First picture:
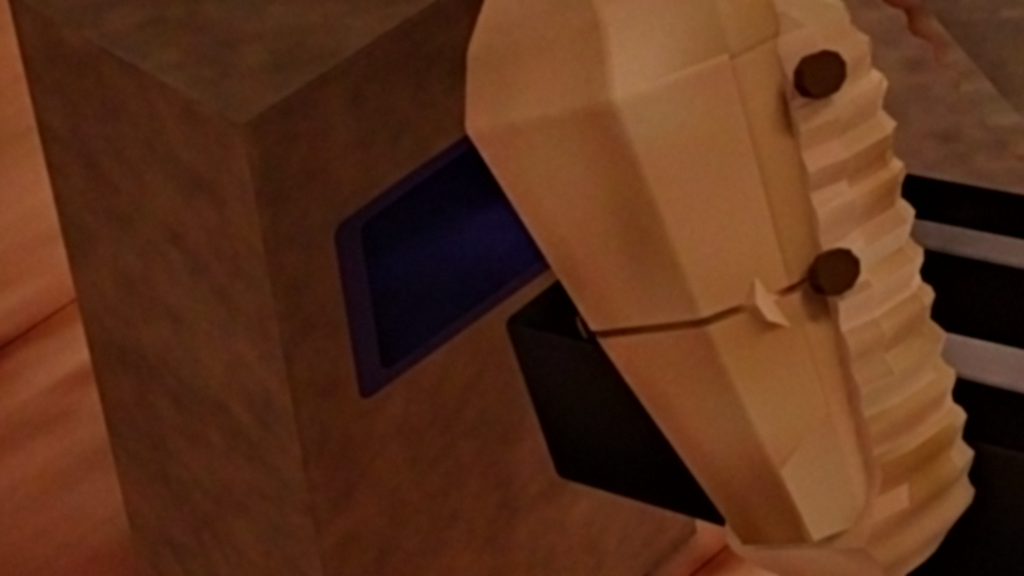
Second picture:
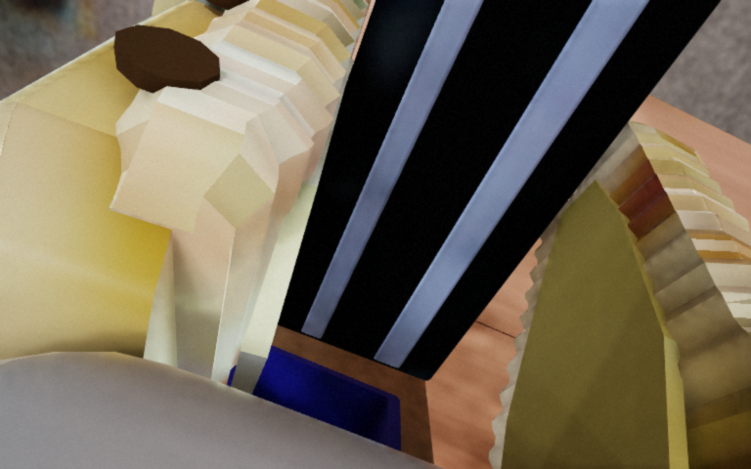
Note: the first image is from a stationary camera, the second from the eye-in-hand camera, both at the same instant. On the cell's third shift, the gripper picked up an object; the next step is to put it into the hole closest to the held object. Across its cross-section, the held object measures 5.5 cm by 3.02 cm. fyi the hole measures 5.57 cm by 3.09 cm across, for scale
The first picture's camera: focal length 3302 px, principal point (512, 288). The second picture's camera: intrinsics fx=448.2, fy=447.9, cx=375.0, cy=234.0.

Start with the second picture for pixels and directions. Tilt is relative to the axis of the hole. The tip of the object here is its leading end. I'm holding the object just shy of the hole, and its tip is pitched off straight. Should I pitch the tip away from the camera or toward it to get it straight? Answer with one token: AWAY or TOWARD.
TOWARD
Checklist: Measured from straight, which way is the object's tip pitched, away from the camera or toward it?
The tip is pitched 16° away from the camera.
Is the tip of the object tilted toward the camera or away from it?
away
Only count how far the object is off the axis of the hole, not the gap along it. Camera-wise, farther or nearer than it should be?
Farther
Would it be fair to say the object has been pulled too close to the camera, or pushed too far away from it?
pushed
